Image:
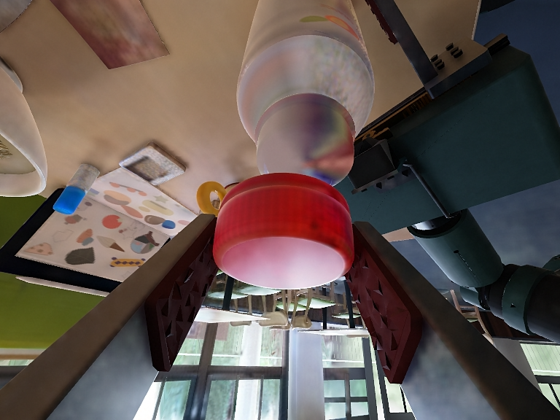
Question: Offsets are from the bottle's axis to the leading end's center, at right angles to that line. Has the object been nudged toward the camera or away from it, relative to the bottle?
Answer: Away from it

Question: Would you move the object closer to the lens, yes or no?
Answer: Yes

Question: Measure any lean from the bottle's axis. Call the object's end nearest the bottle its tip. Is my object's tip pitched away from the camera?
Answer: Yes.

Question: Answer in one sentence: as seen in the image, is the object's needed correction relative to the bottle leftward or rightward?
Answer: Its needed correction is rightward.

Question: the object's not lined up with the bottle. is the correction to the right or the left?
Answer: to the right
